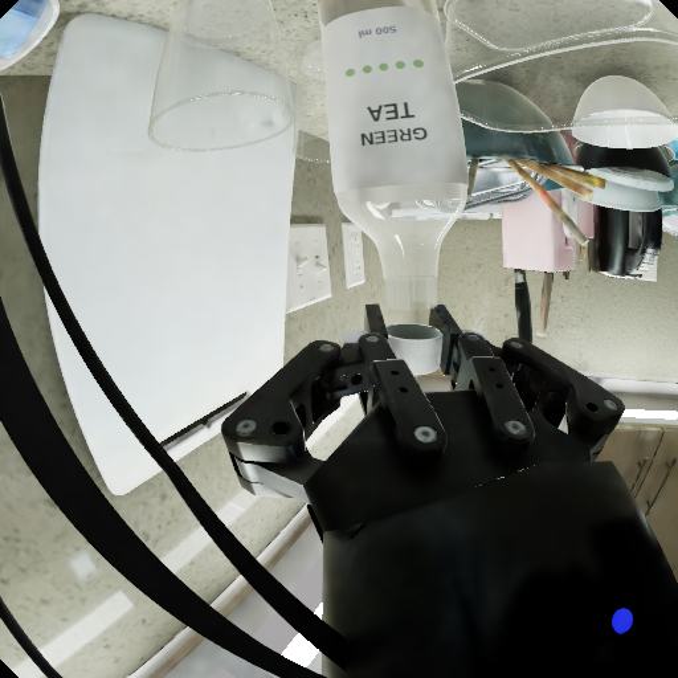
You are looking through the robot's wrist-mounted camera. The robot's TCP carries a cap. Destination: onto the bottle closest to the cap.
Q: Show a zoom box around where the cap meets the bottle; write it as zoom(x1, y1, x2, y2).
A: zoom(330, 260, 470, 400)
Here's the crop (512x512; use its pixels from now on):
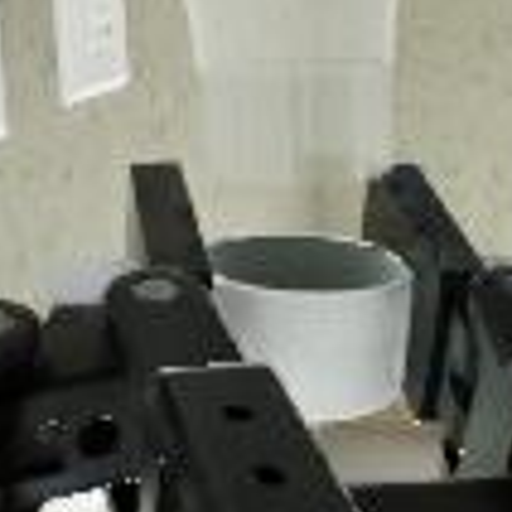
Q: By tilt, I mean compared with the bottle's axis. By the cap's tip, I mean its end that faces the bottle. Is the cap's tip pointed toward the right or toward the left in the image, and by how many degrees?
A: Toward the right, 4°
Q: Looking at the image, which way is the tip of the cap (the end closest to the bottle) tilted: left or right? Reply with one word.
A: right
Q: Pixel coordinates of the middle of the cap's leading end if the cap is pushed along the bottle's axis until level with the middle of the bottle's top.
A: (297, 178)
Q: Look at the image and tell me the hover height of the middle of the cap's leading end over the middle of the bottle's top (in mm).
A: 11
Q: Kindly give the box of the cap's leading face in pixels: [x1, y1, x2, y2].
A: [185, 231, 413, 297]
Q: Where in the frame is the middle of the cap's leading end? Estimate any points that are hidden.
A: (299, 261)
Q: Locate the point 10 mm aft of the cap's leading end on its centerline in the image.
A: (295, 333)
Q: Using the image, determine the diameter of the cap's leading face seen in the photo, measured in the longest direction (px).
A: 229
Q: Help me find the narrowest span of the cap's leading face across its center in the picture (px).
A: 65
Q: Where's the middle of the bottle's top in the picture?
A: (298, 168)
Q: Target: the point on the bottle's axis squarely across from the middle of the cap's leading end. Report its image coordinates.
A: (300, 248)
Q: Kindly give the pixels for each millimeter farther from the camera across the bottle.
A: 1.5
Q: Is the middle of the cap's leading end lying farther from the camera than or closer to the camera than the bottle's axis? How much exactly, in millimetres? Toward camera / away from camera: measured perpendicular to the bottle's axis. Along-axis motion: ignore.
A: Unclear from this view: somewhere between 12 mm closer and 2 mm farther. I'd look again from closer, or from another side.
